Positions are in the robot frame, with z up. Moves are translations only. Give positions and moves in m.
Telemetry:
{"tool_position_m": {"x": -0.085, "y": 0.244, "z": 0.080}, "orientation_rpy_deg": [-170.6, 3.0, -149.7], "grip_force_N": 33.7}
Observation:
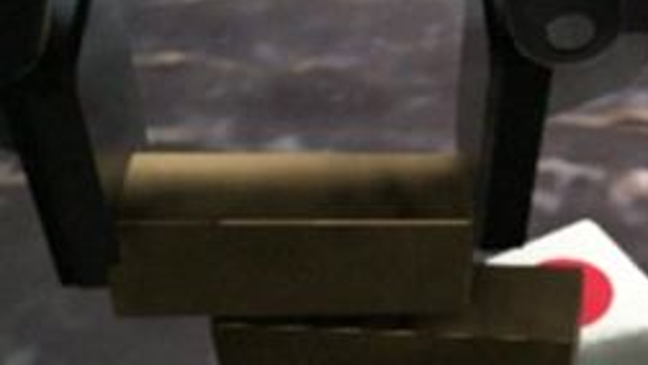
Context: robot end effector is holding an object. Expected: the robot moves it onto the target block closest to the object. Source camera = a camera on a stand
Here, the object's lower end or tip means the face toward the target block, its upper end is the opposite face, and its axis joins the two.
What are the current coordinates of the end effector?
{"x": -0.085, "y": 0.244, "z": 0.080}
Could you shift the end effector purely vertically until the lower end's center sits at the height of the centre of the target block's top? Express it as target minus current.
{"x": 0.000, "y": 0.000, "z": -0.005}
